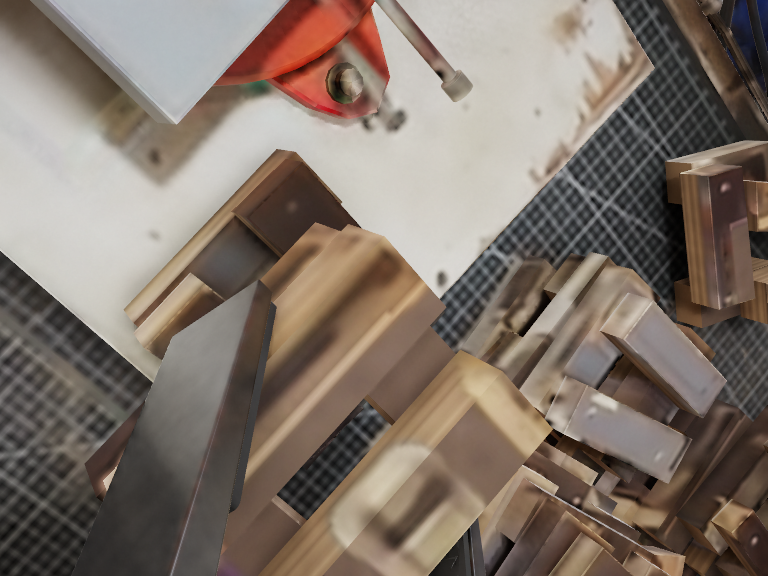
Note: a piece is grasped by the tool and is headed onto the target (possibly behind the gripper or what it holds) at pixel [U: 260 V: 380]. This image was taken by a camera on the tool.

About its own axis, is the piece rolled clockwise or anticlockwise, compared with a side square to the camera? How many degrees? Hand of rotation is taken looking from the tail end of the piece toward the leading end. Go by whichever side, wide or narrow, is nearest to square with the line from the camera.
1° anticlockwise
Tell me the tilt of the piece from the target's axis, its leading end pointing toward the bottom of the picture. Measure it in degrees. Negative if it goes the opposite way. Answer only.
-1
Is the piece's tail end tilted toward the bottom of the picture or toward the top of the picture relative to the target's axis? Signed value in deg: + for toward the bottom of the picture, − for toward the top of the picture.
1
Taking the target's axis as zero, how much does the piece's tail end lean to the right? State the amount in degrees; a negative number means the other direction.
1
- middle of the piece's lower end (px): [295, 423]
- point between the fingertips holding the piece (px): [333, 425]
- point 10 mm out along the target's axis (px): [272, 391]
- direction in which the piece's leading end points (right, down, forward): [-0.43, -0.20, 0.88]
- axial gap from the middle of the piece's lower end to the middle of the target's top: 35.0 mm
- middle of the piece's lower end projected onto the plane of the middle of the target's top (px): [251, 380]
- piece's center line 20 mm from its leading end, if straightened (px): [327, 454]
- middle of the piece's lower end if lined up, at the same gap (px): [305, 423]
